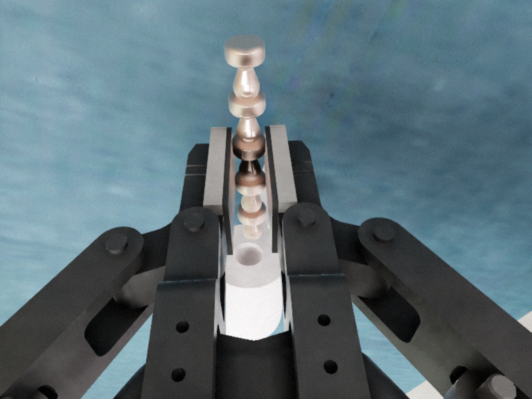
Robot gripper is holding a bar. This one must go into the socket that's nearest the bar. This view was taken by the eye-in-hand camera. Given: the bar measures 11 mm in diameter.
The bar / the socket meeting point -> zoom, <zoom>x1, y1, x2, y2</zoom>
<zoom>170, 140, 330, 300</zoom>
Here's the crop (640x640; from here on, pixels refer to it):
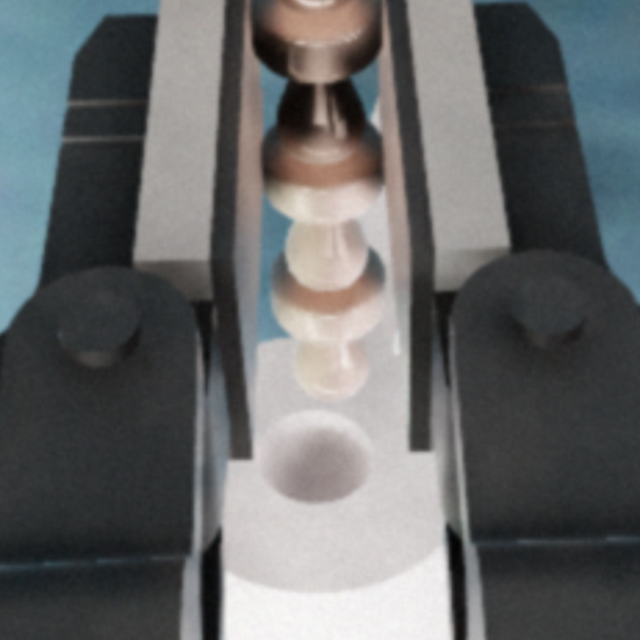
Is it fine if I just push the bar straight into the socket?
Not yet. Tilt the bar's back end 3° right, pivoting on its leading end. Move the bar 1.4 mm left and 2.0 mm to the near side. Then guide it straight in.
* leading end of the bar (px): (332, 379)
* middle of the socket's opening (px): (315, 455)
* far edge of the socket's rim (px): (317, 410)
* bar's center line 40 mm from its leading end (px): (319, 73)
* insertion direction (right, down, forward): [-0.05, 0.71, 0.70]
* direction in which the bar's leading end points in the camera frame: [0.00, 0.70, 0.71]
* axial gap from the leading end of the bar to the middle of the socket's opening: 9.8 mm
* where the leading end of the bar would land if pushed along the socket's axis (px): (329, 440)
